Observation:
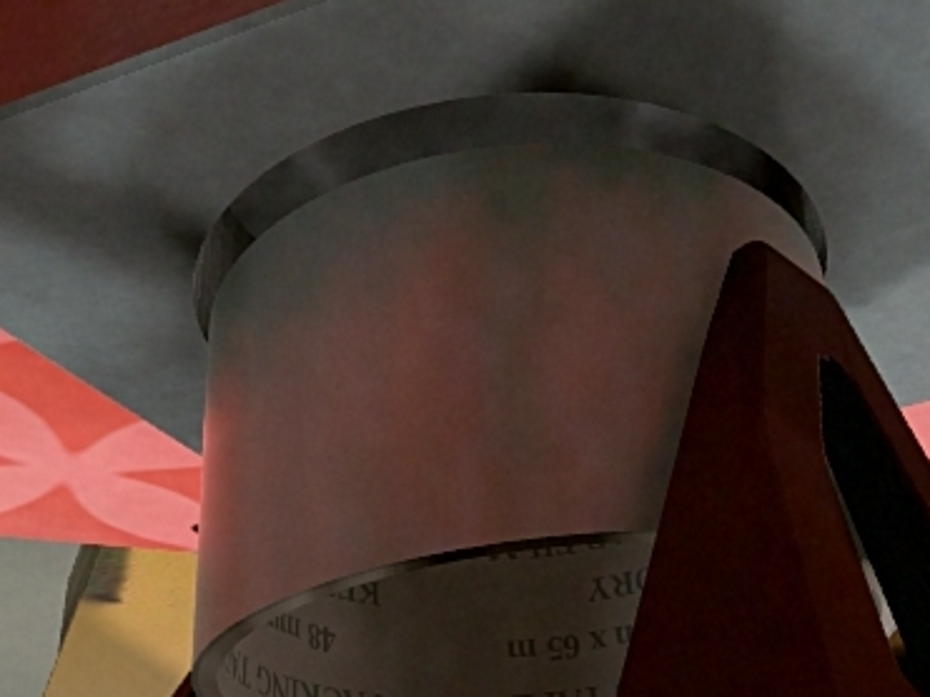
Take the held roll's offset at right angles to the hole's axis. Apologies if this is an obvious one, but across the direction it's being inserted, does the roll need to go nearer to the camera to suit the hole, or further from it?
nearer

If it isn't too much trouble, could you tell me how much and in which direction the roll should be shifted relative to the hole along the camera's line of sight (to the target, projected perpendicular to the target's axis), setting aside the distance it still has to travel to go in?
3.5 mm toward the camera

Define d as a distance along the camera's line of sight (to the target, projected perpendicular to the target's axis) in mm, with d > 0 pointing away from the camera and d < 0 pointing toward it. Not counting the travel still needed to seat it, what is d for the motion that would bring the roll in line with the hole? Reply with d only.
-3.5
